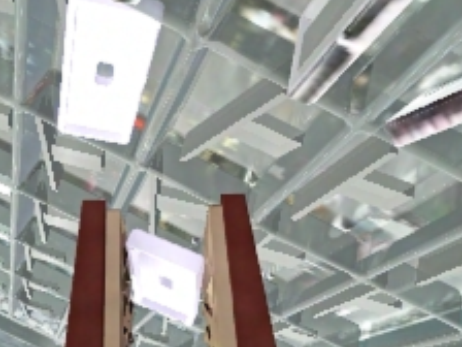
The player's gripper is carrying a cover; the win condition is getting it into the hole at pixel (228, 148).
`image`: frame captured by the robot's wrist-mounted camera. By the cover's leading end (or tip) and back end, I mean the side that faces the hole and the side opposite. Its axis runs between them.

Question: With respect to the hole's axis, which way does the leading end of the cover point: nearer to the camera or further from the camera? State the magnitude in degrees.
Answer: 2° nearer
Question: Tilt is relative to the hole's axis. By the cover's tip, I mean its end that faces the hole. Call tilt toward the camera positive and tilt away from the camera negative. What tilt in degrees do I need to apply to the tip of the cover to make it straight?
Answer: -2°
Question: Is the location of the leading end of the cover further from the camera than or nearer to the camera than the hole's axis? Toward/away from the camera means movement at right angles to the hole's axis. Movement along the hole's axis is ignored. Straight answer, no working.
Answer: Further
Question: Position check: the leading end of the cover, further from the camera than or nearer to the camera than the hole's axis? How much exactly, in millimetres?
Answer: 24.6 mm further
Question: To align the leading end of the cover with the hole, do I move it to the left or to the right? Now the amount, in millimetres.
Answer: 0.3 mm right
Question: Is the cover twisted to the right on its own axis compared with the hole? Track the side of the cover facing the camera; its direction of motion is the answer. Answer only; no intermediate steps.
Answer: No
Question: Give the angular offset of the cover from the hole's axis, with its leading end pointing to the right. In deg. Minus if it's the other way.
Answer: 0
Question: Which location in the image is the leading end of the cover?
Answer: (169, 274)
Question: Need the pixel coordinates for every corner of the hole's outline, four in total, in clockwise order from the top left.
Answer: (199, 46), (350, 125), (249, 219), (141, 165)
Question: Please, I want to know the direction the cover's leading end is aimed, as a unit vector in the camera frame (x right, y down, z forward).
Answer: [0.38, -0.84, 0.38]
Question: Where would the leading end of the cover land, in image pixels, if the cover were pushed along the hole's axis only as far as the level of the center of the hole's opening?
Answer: (201, 205)
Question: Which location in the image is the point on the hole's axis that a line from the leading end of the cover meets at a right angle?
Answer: (192, 229)
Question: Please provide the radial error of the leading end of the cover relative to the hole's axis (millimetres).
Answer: 24.6
